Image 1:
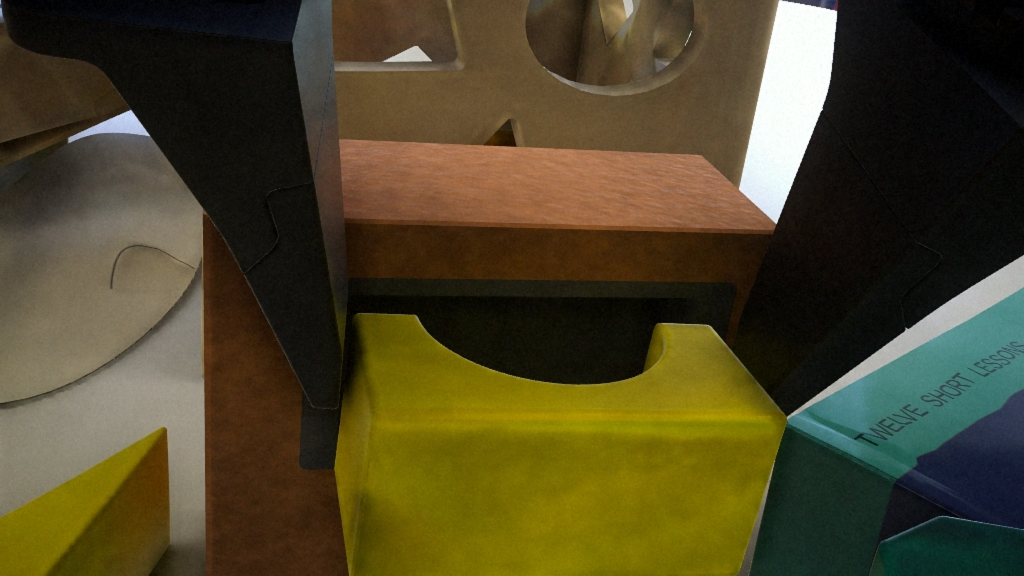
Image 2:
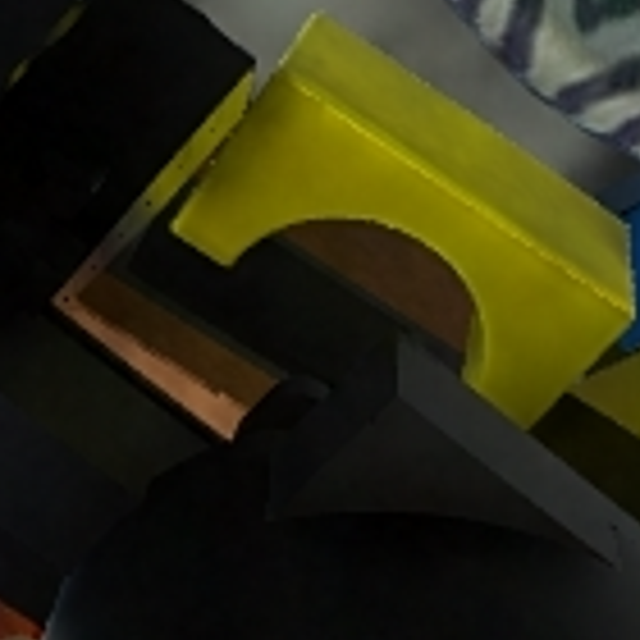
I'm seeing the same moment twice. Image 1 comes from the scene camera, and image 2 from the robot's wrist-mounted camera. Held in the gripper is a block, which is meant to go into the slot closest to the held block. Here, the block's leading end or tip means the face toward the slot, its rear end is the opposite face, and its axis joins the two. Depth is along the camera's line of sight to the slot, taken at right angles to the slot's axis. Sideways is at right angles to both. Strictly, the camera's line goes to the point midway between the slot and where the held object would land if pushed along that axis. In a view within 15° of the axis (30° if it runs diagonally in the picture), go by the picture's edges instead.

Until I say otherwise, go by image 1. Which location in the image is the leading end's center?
(524, 394)

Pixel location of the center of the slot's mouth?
(519, 375)

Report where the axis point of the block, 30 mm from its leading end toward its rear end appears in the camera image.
(574, 502)

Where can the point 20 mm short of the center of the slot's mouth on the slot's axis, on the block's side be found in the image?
(545, 439)

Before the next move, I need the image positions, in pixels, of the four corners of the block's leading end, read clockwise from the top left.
(350, 308), (710, 322), (673, 468), (333, 468)

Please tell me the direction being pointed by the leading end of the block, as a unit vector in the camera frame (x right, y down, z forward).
[-0.23, -0.43, 0.88]

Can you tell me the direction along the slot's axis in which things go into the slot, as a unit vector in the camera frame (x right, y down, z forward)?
[-0.20, -0.43, 0.88]

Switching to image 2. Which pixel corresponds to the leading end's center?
(358, 296)

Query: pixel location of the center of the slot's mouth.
(315, 325)

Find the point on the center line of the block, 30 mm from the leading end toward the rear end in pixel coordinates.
(472, 155)

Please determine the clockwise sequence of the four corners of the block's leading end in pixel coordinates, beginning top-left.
(218, 149), (517, 348), (509, 454), (166, 233)

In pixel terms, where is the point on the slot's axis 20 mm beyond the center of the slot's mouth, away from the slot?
(388, 239)

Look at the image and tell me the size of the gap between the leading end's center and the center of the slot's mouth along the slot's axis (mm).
10.0 mm

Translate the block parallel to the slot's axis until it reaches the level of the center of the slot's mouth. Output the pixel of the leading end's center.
(322, 338)

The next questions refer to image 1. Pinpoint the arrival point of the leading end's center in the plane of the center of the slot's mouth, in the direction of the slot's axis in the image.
(512, 364)

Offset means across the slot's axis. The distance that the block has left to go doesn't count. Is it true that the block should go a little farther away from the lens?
Yes

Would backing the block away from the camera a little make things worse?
No

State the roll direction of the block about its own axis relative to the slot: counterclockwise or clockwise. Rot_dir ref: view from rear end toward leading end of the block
clockwise

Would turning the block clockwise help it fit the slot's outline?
No.

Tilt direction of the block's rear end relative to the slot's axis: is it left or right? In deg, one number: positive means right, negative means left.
1

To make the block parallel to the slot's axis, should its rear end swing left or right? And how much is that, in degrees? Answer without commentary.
left, 1°
